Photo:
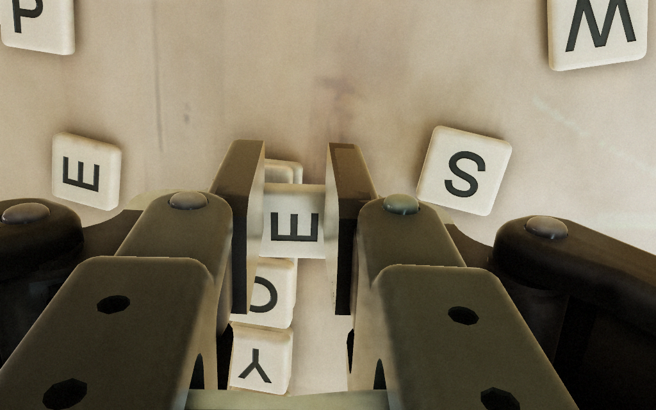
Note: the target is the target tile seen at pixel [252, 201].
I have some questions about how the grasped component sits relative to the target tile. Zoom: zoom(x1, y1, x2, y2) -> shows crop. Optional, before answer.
zoom(160, 50, 480, 370)
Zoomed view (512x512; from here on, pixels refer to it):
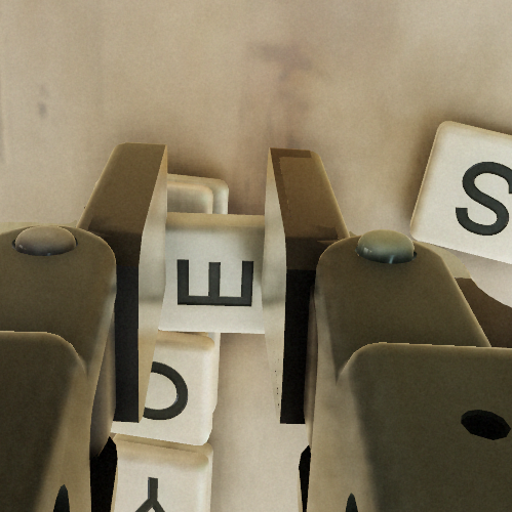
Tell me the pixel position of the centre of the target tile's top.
[147, 242]
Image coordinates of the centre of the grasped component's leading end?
[217, 267]
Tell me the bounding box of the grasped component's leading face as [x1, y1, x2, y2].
[153, 210, 283, 320]
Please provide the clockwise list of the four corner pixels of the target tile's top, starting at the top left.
[91, 178], [207, 191], [203, 304], [92, 289]
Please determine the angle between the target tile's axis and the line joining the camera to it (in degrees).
26 degrees
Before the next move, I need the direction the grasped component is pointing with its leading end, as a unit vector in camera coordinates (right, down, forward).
[-0.02, -0.51, 0.86]
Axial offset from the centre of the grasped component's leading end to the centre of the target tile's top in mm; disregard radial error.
5.8 mm
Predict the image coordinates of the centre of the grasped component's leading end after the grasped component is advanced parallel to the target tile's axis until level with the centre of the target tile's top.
[225, 255]
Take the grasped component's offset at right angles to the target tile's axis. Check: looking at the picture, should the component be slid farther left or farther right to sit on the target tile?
Farther left
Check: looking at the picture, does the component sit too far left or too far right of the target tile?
Too far right
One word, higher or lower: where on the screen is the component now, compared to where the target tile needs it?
lower
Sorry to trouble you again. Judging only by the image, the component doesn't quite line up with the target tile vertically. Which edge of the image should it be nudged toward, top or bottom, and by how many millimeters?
Top, 1.4 mm
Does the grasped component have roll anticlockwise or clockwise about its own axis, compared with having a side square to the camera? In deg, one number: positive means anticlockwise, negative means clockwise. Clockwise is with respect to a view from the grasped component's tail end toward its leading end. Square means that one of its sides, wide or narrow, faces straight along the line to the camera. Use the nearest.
2
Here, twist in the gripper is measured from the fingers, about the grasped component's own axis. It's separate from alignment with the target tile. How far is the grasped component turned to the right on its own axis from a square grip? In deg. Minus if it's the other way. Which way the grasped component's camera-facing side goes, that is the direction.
-1
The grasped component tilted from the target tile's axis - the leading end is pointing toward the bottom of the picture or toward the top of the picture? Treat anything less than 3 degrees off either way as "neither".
Up
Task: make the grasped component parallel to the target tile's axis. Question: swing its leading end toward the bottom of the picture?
Yes
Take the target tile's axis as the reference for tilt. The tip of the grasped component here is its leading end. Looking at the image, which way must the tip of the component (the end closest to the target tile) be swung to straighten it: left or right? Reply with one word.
right
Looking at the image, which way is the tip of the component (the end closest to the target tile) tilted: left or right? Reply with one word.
left
